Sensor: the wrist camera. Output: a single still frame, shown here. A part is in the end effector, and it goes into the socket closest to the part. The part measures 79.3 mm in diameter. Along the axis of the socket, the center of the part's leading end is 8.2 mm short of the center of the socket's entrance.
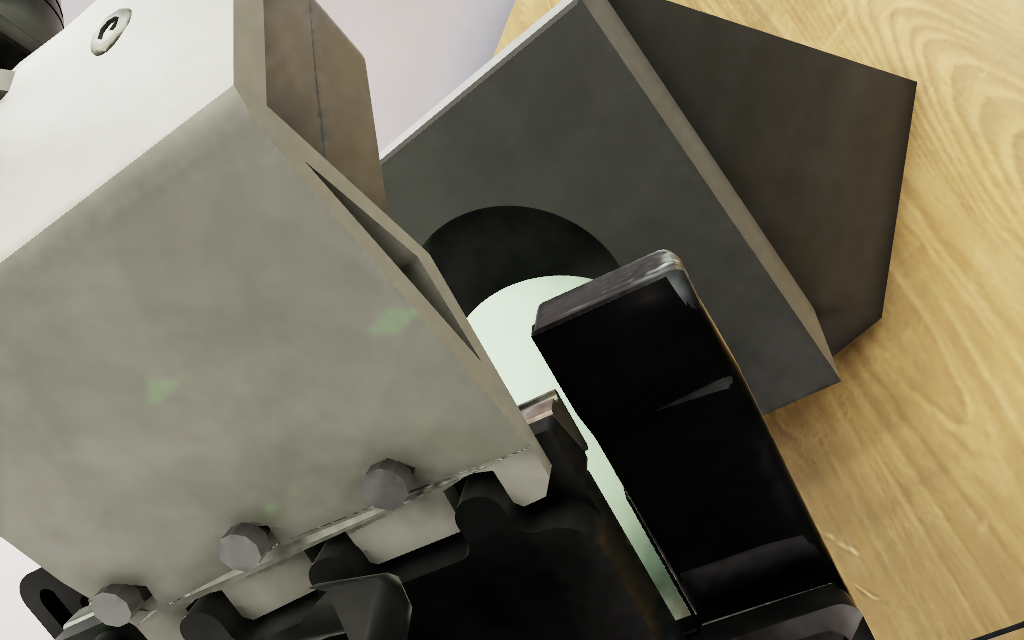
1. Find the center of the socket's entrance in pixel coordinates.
[517, 313]

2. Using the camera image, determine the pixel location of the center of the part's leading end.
[559, 373]

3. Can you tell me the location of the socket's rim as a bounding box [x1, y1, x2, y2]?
[406, 206, 633, 404]

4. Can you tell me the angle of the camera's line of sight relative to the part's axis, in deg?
35.1

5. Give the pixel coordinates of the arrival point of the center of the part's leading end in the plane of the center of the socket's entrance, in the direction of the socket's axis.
[562, 360]

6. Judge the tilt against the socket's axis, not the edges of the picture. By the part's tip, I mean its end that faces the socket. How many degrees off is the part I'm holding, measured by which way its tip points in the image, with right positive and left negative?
-7.7°

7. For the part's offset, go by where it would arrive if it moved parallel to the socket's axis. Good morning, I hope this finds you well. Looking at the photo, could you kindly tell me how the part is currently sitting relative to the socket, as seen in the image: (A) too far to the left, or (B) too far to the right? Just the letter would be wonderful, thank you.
B

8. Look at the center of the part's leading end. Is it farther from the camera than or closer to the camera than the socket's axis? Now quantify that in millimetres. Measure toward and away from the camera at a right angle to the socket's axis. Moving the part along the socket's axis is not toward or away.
15 mm farther

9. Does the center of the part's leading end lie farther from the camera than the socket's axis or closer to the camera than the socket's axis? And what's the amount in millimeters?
15 mm farther

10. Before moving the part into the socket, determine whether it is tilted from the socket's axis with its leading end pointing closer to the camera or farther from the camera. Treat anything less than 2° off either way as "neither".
Farther
